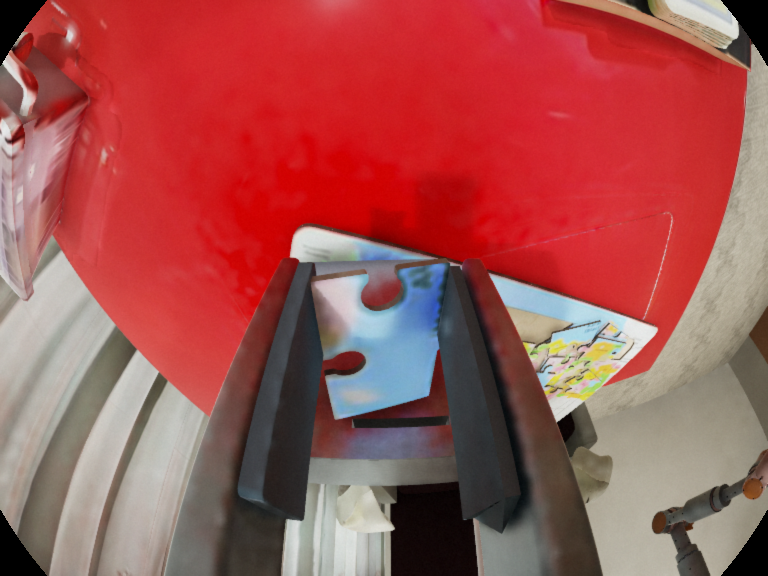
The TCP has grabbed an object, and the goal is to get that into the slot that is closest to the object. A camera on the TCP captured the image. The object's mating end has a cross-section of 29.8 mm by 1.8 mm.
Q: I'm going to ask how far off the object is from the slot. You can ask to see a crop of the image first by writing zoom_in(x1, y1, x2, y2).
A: zoom_in(250, 220, 500, 470)
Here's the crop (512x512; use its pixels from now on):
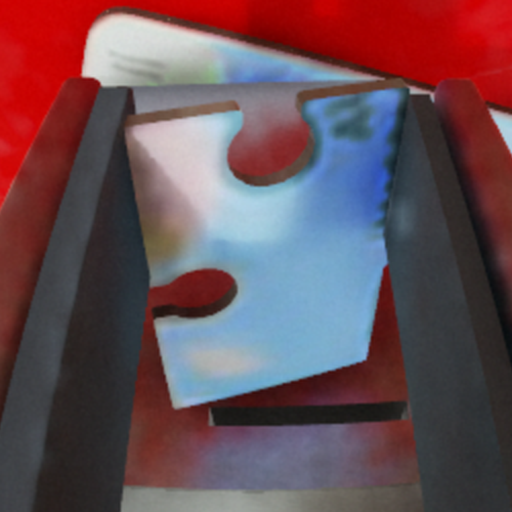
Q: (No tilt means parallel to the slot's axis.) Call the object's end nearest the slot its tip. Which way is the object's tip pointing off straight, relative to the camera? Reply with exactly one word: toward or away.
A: toward
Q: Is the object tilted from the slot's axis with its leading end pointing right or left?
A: Left
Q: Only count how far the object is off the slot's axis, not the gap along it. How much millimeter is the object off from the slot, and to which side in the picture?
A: 6 mm to the left
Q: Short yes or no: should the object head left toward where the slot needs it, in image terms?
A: No
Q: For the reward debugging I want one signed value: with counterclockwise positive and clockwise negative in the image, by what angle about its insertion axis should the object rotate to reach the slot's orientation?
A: -16°
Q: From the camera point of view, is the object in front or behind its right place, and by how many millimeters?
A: Behind, 2 mm
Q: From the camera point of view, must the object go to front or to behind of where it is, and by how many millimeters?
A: To front, 2 mm
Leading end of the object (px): [268, 384]
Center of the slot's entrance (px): [309, 415]
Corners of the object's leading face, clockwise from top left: [171, 399], [357, 357], [361, 366], [173, 409]
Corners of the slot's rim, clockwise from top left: [209, 406], [406, 400], [409, 419], [208, 425]
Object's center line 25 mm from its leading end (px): [272, 276]
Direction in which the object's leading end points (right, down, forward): [-0.02, 0.80, 0.60]
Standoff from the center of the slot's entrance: 7 mm
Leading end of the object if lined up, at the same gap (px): [309, 394]
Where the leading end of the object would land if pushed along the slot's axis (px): [270, 405]
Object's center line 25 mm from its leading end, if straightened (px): [261, 286]
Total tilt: 5 degrees
